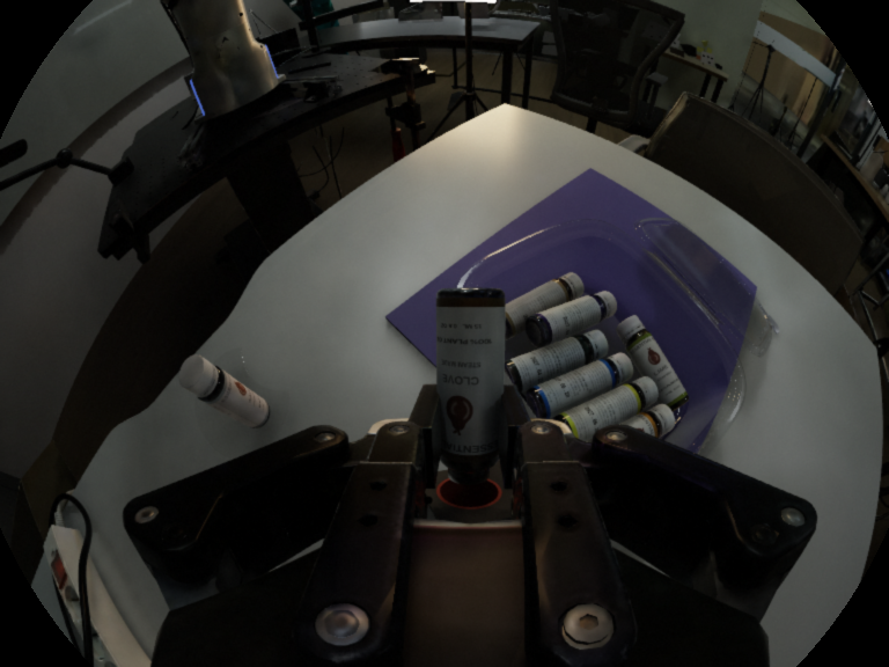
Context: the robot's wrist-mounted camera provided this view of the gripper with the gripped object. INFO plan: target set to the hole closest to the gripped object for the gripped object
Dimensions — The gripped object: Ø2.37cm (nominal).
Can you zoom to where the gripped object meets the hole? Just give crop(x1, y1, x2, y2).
crop(310, 240, 670, 600)
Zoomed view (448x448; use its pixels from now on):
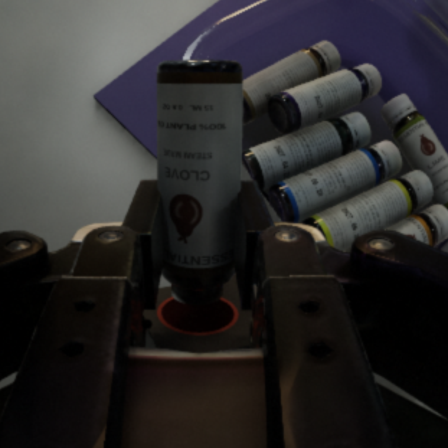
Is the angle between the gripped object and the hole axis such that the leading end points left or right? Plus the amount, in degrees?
right, 1°
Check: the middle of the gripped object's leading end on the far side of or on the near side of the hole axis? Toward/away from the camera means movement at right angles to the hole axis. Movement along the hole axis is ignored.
near side
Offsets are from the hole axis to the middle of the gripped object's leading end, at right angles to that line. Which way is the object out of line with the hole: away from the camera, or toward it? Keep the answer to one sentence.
It is out of line toward the camera.
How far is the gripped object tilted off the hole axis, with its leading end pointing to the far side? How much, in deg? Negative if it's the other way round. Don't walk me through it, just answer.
1
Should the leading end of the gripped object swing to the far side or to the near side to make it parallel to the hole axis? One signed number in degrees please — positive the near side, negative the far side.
1
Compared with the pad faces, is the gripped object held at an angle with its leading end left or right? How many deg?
left, 1°
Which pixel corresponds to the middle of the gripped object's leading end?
(197, 292)
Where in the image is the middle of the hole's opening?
(197, 312)
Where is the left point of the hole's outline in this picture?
(161, 310)
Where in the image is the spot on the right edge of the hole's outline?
(234, 313)
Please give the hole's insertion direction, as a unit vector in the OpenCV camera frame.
[-0.02, 1.00, 0.09]
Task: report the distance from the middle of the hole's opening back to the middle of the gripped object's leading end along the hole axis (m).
0.012 m
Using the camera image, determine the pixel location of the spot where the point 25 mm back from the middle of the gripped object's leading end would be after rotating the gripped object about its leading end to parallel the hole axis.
(200, 217)
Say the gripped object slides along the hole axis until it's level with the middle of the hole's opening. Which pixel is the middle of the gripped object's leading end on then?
(195, 324)
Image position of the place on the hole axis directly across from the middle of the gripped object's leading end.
(199, 281)
